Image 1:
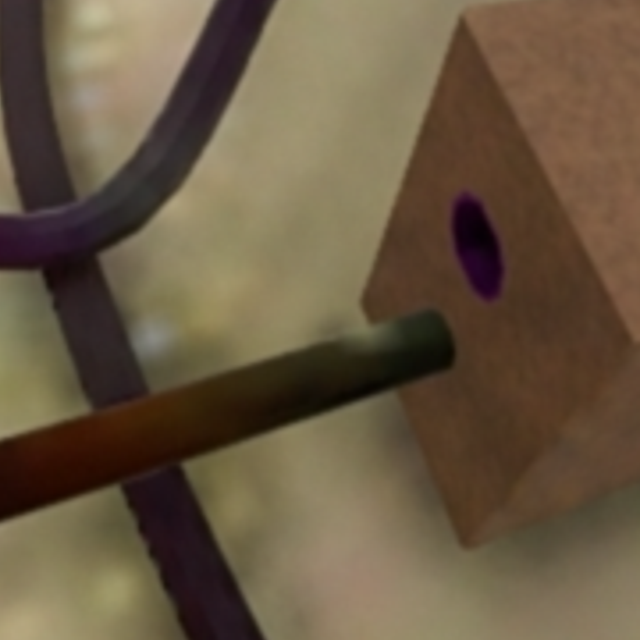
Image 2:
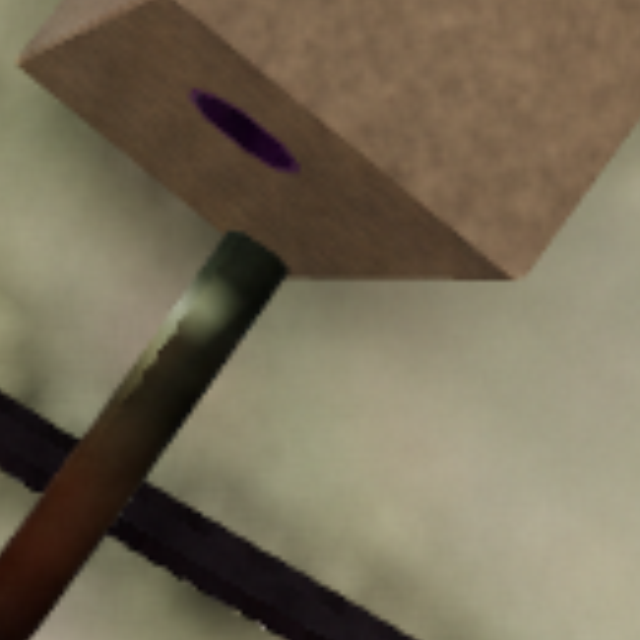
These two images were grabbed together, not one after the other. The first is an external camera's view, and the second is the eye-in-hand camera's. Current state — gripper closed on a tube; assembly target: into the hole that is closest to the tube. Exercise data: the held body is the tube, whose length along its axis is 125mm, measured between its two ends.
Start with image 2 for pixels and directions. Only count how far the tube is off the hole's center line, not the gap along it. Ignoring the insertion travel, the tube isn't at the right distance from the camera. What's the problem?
It's too far from the camera.
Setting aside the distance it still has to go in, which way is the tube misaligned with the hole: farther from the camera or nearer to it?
Farther
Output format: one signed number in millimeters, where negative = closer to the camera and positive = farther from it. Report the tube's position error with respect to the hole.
2.7
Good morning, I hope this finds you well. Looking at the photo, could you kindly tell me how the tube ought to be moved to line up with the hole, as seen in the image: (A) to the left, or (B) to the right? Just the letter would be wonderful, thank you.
A
